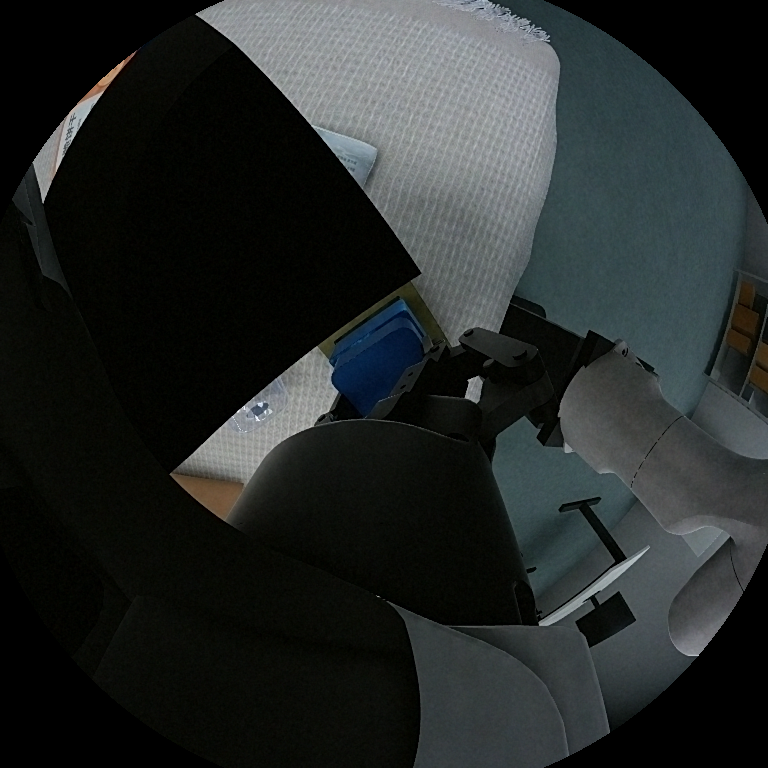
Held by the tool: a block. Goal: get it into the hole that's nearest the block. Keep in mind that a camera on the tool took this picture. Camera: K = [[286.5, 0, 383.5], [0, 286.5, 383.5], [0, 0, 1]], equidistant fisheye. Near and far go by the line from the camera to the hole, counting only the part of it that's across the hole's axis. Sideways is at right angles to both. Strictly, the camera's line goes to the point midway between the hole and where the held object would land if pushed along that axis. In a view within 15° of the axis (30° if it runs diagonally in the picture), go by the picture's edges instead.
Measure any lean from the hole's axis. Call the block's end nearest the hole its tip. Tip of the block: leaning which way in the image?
Right
